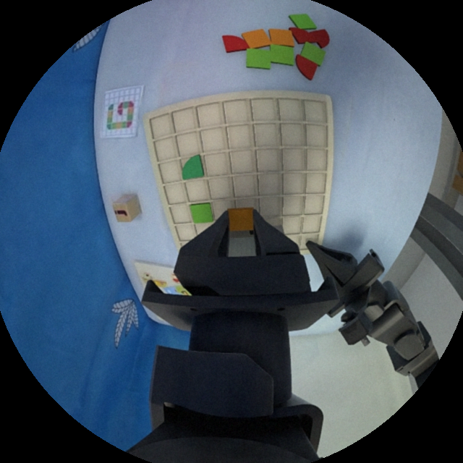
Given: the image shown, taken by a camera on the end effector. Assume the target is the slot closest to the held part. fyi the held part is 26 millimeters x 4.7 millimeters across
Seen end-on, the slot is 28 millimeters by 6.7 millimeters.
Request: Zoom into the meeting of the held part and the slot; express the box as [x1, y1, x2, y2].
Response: [180, 170, 280, 270]
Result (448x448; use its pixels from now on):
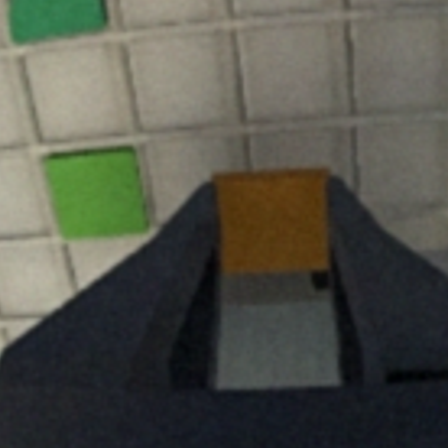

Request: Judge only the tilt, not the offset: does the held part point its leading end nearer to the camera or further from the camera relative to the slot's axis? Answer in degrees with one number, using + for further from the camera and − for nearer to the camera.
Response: -1

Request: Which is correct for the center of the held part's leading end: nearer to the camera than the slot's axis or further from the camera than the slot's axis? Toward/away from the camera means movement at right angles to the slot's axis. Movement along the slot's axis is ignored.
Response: Nearer

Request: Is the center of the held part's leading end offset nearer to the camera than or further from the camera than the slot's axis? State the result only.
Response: Nearer

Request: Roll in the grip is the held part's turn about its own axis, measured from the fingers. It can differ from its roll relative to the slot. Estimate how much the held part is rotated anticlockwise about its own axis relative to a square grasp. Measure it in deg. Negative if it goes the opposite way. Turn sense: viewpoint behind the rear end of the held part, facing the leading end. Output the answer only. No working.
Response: 0

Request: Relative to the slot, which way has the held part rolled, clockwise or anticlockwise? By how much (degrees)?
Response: Anticlockwise, 1°

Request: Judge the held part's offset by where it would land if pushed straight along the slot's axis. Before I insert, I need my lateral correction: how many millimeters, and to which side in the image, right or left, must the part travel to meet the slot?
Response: 21 mm, right

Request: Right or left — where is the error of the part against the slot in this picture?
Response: Left

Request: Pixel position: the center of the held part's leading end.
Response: [278, 265]

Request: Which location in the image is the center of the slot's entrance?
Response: [368, 278]

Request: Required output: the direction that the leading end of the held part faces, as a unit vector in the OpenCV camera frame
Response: [0.11, 0.72, 0.69]

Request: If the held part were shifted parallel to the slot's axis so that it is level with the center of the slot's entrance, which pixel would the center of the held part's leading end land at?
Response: [280, 289]

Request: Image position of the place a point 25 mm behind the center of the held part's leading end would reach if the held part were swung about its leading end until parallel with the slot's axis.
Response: [268, 180]

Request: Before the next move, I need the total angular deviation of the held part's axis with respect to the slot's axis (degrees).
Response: 1°
